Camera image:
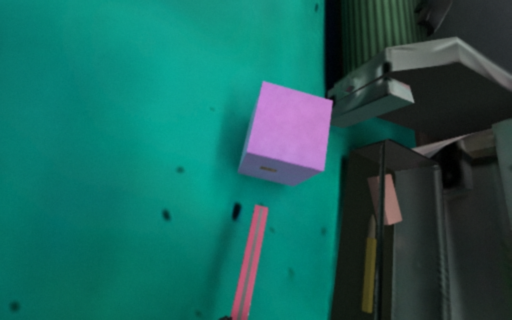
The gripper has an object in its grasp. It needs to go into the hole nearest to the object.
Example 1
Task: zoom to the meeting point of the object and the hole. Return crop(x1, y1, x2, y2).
crop(200, 140, 310, 250)
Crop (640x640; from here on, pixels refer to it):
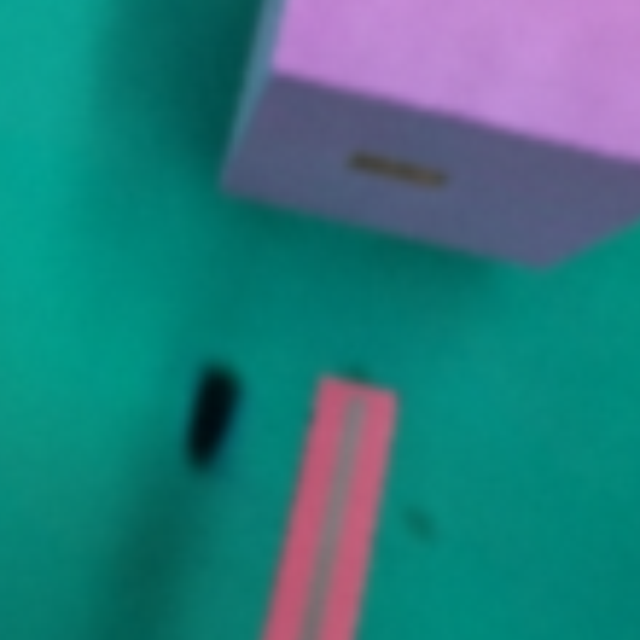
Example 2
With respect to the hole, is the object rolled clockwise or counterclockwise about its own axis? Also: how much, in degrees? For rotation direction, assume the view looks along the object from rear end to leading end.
Can't tell exactly from this view: probably between 1 deg clockwise and 33 deg counterclockwise. A closer look or another angle would help.
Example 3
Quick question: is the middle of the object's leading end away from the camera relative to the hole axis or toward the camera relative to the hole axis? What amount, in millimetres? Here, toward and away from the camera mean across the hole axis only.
Can't tell exactly from this view: probably between 4.0 mm toward and 8.0 mm away. A closer look or another angle would help.
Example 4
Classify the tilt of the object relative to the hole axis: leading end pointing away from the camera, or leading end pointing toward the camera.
away
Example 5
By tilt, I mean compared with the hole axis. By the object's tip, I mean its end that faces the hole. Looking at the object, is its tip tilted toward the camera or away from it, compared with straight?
away
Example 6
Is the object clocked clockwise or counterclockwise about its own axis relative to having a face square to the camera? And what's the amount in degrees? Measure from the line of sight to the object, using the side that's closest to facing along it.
Can't tell exactly from this view: somewhere between 12 deg clockwise and 21 deg counterclockwise. I'd look again from closer, or from another side.
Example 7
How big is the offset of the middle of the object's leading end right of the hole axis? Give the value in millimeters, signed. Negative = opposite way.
0.5
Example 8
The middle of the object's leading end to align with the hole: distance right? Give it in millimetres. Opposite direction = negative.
-0.5
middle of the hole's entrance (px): [397, 170]
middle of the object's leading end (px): [358, 390]
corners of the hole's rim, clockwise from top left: [361, 153], [445, 174], [432, 186], [351, 166]
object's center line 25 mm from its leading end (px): [318, 585]
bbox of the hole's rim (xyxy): [351, 153, 445, 186]
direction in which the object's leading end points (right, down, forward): [0.20, -0.84, 0.51]
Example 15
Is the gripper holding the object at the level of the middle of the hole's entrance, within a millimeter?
no
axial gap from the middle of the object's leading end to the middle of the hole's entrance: 30.0 mm
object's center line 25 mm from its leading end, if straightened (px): [318, 590]
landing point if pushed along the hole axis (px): [401, 170]
